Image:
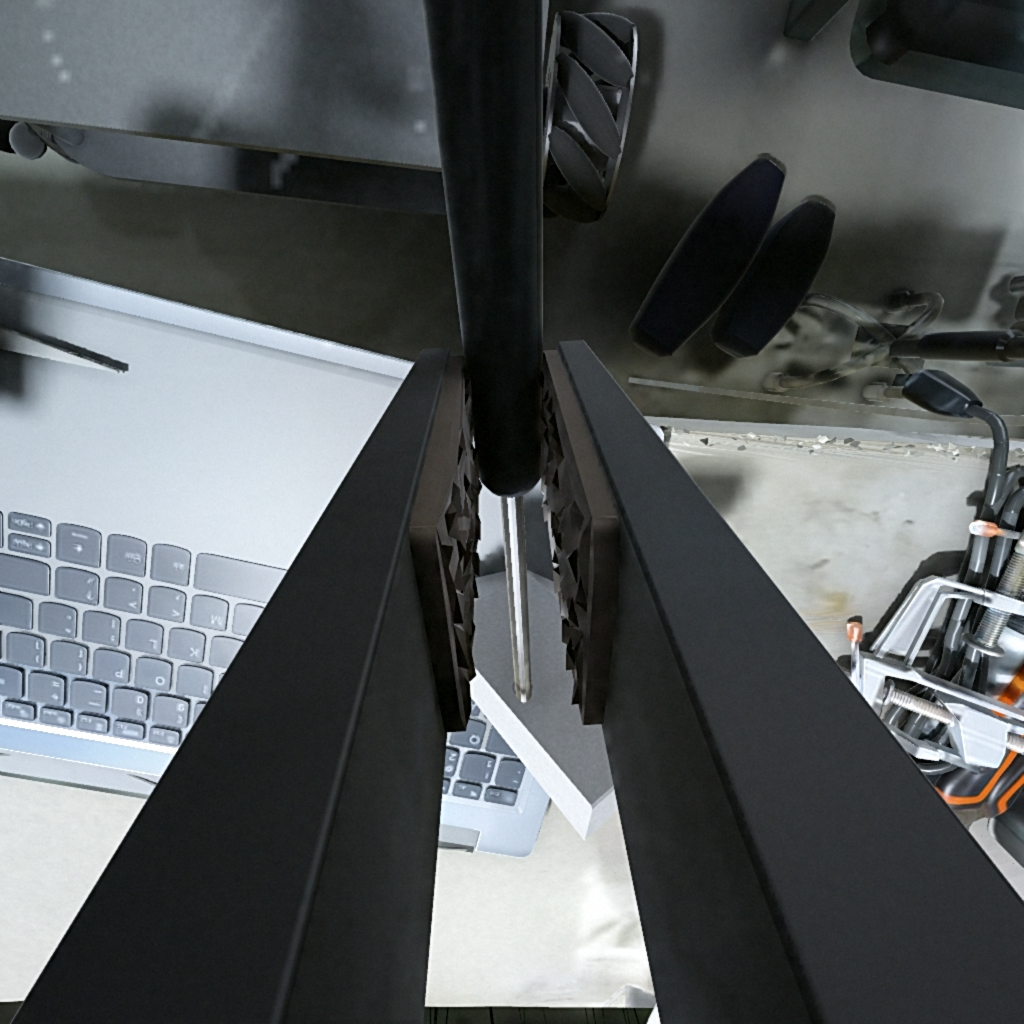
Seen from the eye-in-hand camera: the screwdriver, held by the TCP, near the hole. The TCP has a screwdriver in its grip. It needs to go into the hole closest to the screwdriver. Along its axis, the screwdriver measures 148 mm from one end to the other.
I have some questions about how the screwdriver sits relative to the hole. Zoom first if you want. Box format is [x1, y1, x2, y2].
[450, 590, 620, 760]
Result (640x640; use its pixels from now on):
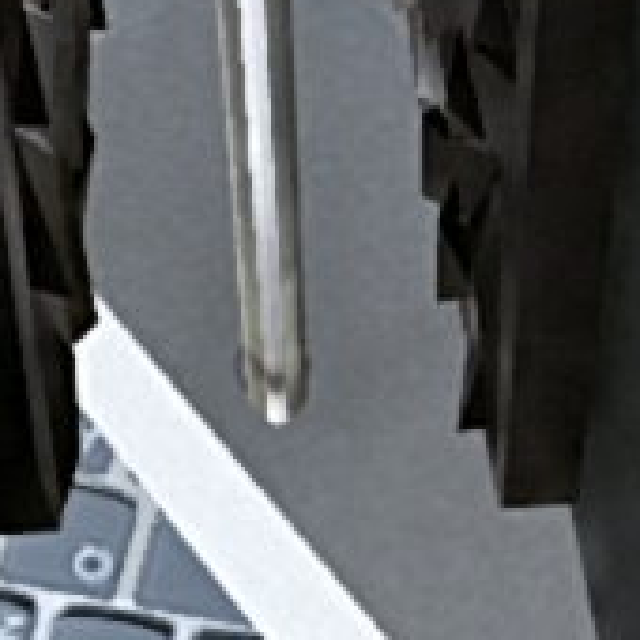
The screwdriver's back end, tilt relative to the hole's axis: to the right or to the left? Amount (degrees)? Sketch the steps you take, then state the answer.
Leading end at (280, 429)
30 mm back along its center line: (264, 169)
If it were straight, that would be at (300, 137)
The difference has a component of 33.6 px to the left
At about 16.45 px/mm, that's 33.6 / 16.45 = 2.0 mm
Its back end leans asin(2.0 / 30) = 4° that way, so its leading end points to the right
=> Left, 4°
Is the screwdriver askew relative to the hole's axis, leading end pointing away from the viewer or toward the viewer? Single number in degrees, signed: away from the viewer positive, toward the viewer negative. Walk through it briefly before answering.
If it were straight, the screwdriver would be seen about 34° from end-on
It's seen about 29° from end-on
Its back end leans 34 - 29 = 5° toward the viewer, so its leading end points away from the viewer
=> 5
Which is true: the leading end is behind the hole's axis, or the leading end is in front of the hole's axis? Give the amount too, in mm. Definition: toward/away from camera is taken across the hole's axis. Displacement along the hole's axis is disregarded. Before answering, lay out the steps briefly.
Leading end at (280, 429), hole at (272, 369)
Gap along the axis ≈ 4.1 mm
Pushed straight in, it lands at (278, 463)
Its miss has a component of 93.4 px toward the viewer
Scale that way ≈ 11.98 px/mm
Offset = 93.4 / 11.98 = 7.8 mm
=> In front, 7.8 mm
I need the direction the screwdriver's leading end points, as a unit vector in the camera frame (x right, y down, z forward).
[0.05, 0.76, 0.64]
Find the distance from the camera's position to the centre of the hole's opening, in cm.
15.3 cm
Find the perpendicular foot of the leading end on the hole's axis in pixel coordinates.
(274, 334)
